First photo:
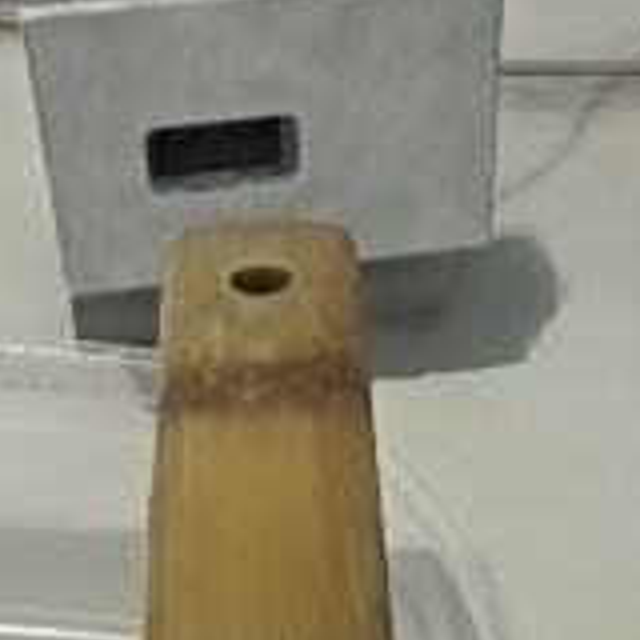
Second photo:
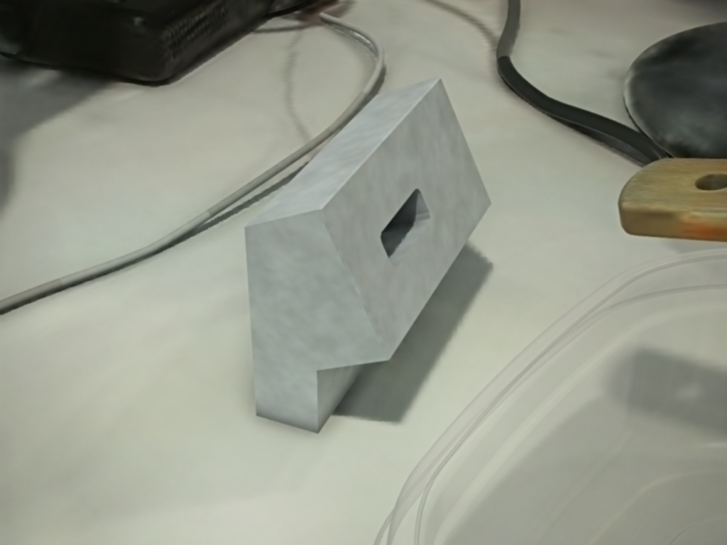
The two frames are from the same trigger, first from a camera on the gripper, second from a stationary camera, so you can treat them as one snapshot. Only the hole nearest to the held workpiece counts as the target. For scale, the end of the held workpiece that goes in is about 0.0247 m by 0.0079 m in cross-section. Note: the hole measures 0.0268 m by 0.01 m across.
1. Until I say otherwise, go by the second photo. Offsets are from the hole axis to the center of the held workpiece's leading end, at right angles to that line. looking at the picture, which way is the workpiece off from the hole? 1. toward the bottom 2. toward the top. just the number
1
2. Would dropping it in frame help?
No
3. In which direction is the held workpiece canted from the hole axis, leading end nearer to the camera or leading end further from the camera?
further
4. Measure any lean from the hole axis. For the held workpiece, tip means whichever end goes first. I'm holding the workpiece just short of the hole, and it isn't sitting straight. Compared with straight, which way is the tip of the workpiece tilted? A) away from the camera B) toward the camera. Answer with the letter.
A
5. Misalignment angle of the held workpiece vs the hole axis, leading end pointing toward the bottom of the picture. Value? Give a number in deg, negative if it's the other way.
-14
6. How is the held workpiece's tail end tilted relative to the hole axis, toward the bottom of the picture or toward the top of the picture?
down
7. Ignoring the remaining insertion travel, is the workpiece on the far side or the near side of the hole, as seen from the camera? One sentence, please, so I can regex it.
It is on the near side.
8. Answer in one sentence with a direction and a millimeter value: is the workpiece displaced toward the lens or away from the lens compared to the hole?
It is displaced 3 mm toward the lens.
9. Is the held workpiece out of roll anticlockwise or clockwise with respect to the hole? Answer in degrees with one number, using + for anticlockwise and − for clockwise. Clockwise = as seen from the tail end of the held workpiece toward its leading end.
-1
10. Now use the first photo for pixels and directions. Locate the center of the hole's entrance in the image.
(223, 156)
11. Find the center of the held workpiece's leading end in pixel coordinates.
(260, 244)
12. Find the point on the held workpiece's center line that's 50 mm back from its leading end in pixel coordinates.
(263, 452)
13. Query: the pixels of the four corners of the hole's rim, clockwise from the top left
(143, 130), (297, 113), (300, 180), (151, 197)
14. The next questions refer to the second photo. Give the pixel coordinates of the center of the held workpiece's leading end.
(627, 194)
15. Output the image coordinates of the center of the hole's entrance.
(406, 227)
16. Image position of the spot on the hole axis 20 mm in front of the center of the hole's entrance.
(477, 211)
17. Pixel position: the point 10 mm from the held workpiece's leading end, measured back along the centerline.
(672, 197)
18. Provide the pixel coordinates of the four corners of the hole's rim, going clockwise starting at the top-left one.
(418, 185), (432, 219), (394, 271), (378, 235)
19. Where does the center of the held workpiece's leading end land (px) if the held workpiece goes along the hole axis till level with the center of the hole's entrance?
(404, 241)
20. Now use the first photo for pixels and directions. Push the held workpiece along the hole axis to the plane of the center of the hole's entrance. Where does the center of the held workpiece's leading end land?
(203, 171)
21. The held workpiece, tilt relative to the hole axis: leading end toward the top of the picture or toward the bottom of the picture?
up
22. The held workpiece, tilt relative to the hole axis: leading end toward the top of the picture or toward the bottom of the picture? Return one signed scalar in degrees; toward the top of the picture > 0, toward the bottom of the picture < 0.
12
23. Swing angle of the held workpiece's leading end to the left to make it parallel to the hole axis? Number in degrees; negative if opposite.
9
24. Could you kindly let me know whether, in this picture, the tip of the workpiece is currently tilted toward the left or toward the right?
The tip is tilted toward the right.
